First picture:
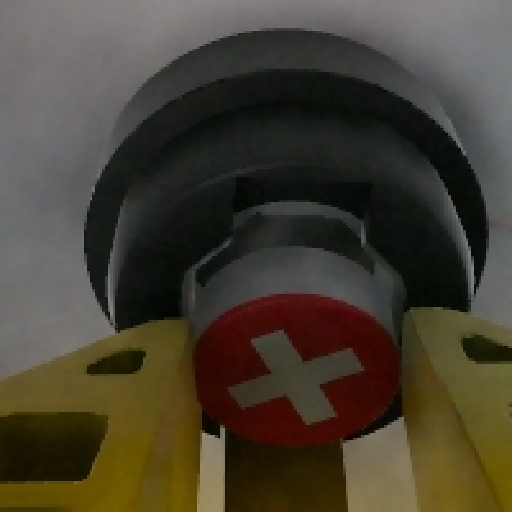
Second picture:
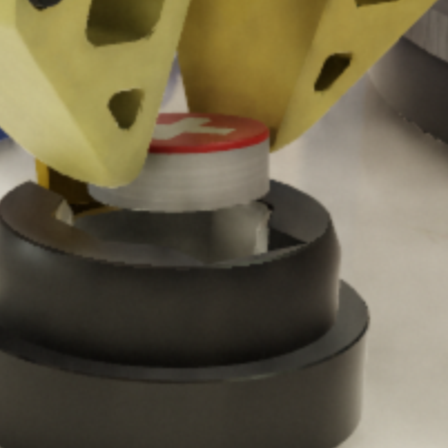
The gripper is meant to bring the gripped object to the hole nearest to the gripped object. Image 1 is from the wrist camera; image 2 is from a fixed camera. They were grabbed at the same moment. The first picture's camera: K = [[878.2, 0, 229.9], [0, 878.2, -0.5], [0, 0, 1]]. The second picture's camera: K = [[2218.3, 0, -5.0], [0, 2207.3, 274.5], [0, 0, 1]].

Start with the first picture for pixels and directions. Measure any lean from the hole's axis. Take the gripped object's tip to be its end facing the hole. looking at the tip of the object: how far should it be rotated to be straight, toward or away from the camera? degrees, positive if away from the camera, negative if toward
+6°
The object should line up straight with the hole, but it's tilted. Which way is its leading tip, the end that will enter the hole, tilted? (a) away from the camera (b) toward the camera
b
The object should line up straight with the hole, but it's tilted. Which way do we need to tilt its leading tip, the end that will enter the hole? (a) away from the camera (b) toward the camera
a
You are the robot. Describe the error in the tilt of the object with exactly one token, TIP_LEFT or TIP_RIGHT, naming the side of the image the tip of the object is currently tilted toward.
TIP_RIGHT
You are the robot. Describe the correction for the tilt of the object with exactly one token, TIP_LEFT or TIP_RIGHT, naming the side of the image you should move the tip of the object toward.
TIP_LEFT
